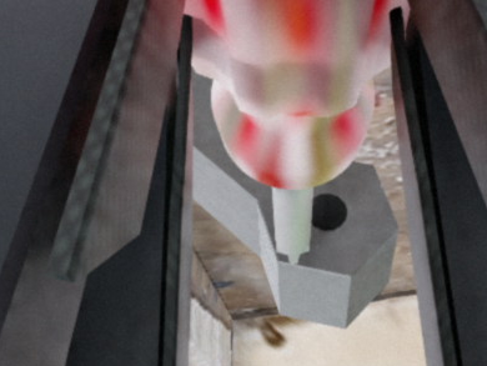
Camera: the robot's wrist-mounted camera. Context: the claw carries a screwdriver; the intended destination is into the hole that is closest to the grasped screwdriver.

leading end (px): x=292, y=252
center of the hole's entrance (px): x=326, y=212
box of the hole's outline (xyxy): [306, 193, 347, 230]
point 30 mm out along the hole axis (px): x=330, y=133
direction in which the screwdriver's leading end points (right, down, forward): [0.06, 0.34, 0.94]
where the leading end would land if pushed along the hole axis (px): x=292, y=255
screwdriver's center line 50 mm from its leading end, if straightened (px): x=291, y=114
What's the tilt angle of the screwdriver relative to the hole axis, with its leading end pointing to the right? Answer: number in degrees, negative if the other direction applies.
-1
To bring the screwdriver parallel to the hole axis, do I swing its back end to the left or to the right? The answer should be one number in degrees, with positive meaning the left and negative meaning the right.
1
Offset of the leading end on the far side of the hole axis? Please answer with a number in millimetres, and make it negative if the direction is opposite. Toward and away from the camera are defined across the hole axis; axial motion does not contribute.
-9
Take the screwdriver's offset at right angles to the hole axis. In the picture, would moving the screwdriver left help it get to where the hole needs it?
No
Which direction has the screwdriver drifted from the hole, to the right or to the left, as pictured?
It has drifted to the left.
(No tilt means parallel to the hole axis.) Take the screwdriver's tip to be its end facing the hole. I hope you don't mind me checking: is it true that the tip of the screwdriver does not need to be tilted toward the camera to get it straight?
No
